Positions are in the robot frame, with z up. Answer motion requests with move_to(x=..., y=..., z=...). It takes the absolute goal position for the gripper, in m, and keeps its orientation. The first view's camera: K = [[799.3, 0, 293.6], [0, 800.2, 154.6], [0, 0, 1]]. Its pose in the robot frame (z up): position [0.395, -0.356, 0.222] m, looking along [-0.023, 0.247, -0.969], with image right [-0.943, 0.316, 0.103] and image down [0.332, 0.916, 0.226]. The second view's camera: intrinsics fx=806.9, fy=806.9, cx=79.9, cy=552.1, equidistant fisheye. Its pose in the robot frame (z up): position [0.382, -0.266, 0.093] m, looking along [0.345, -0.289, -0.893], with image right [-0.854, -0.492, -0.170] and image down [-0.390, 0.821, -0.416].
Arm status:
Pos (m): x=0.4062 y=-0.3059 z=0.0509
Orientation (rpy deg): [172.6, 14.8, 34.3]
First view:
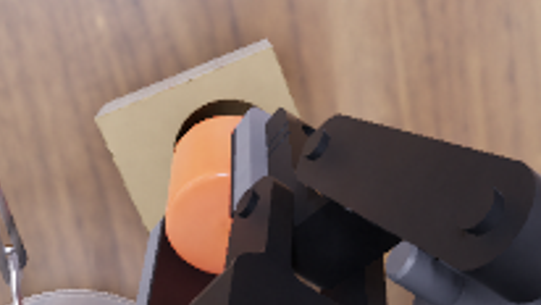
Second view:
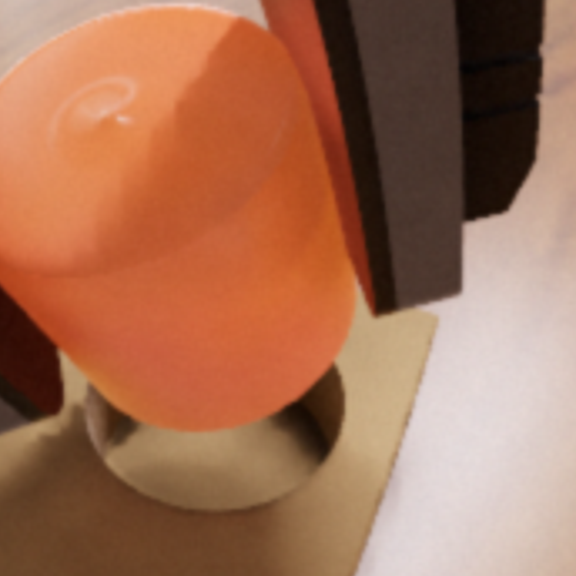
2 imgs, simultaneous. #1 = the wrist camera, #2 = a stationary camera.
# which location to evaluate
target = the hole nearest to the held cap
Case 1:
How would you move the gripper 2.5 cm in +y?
move_to(x=0.4062, y=-0.2809, z=0.0509)
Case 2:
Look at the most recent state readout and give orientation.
[172.6, 14.8, 34.3]
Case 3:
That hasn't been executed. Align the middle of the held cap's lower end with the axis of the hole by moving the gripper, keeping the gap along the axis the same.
move_to(x=0.4062, y=-0.3056, z=0.0509)
